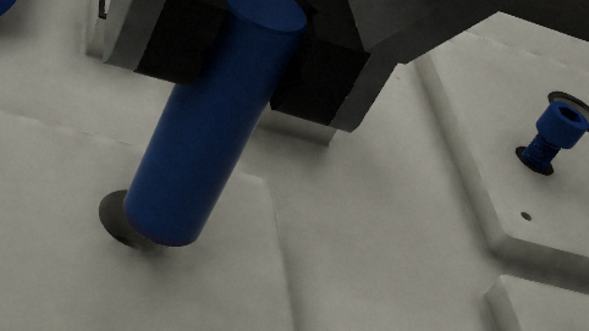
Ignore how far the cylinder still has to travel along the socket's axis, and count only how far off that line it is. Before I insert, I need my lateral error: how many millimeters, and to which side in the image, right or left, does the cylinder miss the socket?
4 mm, right
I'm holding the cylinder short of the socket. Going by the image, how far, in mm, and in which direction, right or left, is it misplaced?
4 mm, right
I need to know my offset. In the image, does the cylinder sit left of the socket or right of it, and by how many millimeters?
Right of it, 4 mm
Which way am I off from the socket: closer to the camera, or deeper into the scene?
Closer to the camera.
